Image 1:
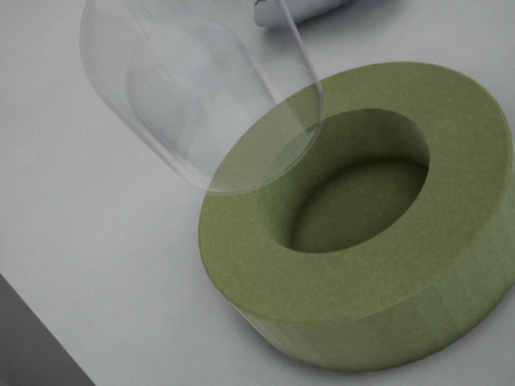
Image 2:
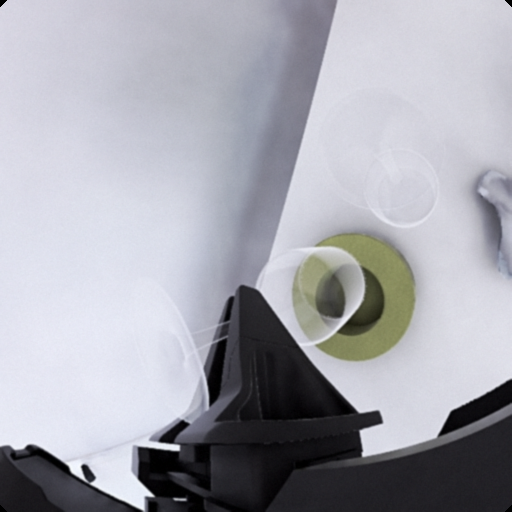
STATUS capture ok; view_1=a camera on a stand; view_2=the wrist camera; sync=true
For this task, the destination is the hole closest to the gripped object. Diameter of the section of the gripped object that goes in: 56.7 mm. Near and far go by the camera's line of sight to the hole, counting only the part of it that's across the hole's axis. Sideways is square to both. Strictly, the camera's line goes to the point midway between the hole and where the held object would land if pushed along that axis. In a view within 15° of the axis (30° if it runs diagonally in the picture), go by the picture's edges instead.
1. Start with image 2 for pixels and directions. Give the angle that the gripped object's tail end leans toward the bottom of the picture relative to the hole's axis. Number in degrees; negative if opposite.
2
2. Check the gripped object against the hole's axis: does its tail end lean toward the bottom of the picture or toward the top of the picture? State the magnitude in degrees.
down, 2 degrees
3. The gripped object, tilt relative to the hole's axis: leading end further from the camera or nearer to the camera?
nearer
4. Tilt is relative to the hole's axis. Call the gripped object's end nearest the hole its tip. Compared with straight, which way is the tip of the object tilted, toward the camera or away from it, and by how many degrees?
Toward the camera, 5°
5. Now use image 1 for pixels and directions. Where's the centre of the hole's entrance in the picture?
[338, 175]
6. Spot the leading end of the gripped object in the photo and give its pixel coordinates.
[248, 127]
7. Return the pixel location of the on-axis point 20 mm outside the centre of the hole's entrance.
[314, 136]
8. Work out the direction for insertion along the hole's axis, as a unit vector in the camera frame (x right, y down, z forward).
[0.46, 0.61, 0.65]
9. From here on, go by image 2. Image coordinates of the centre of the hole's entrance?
[348, 300]
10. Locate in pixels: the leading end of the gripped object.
[331, 283]
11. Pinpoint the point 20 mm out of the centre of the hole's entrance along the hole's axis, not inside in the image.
[340, 306]
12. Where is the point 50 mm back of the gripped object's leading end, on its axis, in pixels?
[292, 301]
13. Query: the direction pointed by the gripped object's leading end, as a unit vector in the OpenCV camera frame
[0.68, -0.12, 0.72]
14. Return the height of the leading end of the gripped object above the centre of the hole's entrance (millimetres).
30 mm
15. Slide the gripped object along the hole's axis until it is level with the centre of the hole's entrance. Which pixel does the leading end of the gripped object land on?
[344, 278]
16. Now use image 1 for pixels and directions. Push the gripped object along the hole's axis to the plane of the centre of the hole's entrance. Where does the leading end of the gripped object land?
[288, 184]
